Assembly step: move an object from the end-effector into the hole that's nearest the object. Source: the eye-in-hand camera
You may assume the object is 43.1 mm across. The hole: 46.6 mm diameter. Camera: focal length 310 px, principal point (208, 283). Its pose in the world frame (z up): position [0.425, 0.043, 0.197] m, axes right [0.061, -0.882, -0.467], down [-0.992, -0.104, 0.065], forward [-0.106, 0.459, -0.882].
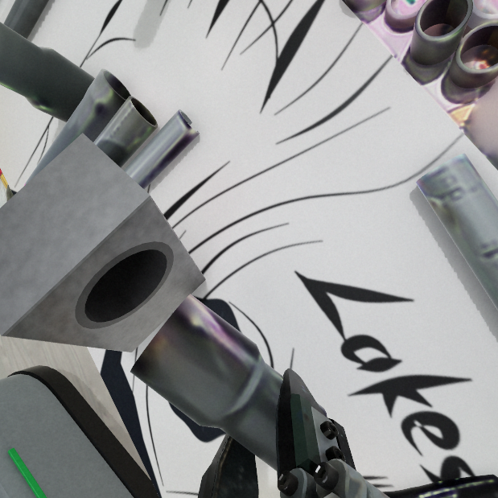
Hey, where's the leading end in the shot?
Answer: (161, 331)
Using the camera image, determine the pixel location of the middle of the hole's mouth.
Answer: (129, 287)
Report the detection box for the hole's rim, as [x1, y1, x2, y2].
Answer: [84, 249, 166, 322]
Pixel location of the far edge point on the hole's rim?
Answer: (142, 302)
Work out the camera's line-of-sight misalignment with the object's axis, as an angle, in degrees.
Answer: 87 deg
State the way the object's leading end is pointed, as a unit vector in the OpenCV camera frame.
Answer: [-0.80, -0.60, 0.03]
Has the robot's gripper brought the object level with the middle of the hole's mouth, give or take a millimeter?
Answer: No
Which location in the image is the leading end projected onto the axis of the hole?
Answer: (165, 328)
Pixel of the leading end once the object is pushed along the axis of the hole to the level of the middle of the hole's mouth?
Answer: (125, 290)
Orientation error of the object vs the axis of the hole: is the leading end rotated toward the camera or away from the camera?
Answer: Toward
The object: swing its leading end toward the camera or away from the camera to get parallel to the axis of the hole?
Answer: Away
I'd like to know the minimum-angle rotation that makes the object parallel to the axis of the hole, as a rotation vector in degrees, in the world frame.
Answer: [-15, 10, -1]
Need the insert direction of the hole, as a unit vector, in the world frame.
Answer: [0.58, 0.81, 0.00]
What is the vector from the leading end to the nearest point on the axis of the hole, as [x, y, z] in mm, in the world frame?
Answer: [1.6, -1.2, -1.6]
